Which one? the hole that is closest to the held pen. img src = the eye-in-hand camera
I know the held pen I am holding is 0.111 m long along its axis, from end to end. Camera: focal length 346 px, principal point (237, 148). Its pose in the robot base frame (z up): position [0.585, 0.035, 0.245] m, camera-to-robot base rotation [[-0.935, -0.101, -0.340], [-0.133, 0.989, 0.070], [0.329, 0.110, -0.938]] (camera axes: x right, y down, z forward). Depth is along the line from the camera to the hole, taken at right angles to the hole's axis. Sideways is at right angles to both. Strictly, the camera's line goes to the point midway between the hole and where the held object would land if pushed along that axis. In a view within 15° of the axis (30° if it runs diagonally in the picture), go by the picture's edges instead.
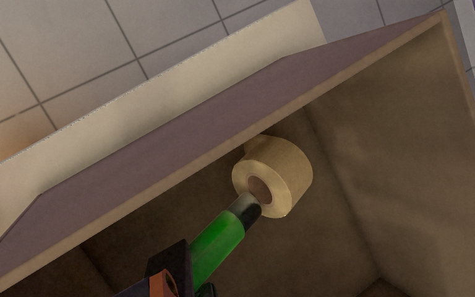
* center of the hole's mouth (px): (259, 190)
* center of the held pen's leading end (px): (253, 203)
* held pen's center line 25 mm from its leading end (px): (228, 228)
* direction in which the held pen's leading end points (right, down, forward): [0.60, -0.50, 0.62]
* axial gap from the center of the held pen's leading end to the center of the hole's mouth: 2.1 mm
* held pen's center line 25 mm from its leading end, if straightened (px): (229, 229)
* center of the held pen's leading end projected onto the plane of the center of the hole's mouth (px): (255, 201)
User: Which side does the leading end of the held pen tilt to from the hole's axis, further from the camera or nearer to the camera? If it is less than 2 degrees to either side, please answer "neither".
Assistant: neither
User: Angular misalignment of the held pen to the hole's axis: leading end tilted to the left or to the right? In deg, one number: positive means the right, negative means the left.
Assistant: +1
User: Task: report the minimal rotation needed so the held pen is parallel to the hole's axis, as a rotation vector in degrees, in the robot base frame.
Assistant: [1, -1, 0]
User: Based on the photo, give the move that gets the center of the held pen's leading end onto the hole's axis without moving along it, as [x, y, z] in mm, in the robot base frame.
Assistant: [1.4, -8.8, 8.0]
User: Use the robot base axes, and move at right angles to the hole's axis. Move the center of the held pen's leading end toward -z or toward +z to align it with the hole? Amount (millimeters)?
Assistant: 8.0 mm +z
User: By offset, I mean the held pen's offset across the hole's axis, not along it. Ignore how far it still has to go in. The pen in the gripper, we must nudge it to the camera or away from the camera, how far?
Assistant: To the camera, 11.8 mm.
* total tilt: 1 degree
